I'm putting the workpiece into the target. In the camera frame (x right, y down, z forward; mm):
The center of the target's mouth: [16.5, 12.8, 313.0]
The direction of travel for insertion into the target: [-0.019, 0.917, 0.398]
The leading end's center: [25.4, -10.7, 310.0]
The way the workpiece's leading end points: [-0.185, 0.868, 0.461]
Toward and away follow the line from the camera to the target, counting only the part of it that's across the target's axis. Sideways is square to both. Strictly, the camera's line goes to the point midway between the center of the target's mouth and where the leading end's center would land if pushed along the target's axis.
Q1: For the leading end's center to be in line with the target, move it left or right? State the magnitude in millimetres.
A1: Left, 8.0 mm
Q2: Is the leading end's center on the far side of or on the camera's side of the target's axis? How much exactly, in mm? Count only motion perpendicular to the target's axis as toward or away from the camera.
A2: Far side, 7.4 mm
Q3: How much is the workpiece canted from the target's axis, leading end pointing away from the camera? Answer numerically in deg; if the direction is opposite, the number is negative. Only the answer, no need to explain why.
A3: 3.7
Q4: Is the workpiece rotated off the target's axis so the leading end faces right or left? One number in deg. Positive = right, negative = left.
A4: -9.9
